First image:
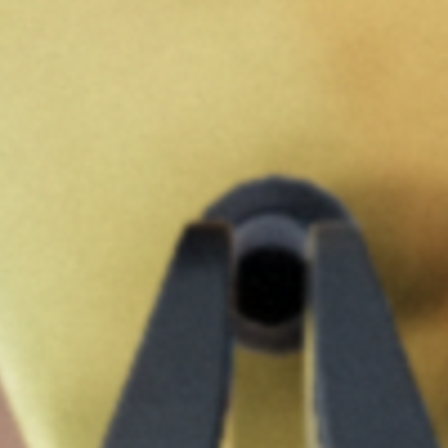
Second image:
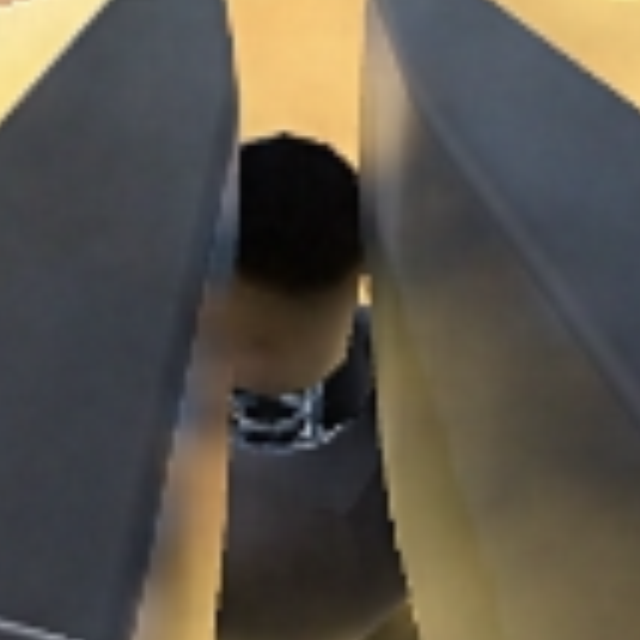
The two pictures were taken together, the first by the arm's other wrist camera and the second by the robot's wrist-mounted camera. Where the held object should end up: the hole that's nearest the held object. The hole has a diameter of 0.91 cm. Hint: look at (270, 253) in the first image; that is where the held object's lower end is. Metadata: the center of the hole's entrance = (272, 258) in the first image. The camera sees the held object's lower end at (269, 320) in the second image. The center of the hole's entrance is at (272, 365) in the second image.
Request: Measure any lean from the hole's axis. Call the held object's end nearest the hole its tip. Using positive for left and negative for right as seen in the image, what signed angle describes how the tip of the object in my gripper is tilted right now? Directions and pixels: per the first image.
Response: 4°
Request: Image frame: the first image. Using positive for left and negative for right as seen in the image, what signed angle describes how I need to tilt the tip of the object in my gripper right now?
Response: -4°
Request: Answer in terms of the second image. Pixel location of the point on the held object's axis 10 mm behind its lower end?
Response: (284, 234)
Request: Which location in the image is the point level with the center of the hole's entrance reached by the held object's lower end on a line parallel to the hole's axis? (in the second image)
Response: (271, 362)
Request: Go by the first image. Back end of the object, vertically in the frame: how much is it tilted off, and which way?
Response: 19°, down
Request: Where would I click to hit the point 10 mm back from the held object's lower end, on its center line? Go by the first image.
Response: (270, 280)
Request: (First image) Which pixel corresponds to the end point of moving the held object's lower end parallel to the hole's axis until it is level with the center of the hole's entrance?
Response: (272, 256)
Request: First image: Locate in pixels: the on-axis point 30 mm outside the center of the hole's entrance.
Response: (245, 222)
